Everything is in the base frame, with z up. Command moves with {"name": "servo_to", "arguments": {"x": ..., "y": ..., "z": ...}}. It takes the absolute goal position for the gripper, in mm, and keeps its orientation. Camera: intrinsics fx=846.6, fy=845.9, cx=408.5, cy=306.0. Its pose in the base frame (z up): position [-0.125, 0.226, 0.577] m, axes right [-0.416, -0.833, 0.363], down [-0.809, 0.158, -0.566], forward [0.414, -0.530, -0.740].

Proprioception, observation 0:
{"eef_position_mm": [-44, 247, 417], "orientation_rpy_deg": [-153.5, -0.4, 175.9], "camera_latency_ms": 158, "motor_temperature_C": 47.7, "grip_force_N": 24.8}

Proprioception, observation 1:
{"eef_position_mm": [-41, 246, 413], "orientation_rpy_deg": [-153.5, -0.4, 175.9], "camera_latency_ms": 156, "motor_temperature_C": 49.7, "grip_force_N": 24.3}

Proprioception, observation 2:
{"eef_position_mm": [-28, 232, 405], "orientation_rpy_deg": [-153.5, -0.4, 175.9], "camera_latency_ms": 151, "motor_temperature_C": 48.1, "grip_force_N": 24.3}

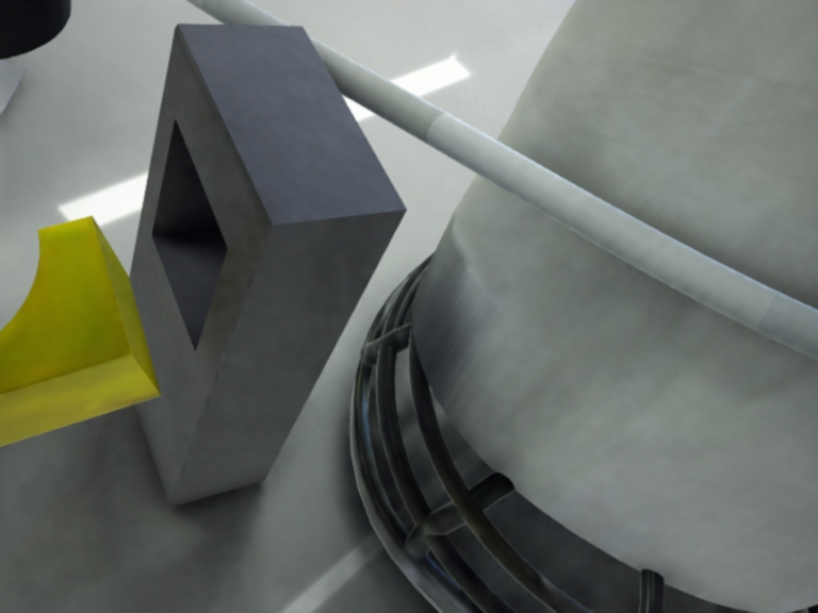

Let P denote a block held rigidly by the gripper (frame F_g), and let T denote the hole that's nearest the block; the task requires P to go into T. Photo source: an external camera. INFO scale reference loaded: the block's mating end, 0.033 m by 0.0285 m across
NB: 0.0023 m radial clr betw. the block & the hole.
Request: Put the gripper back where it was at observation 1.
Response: {"name": "servo_to", "arguments": {"x": -41, "y": 246, "z": 413}}
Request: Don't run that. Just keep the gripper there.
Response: {"name": "servo_to", "arguments": {"x": -28, "y": 232, "z": 405}}
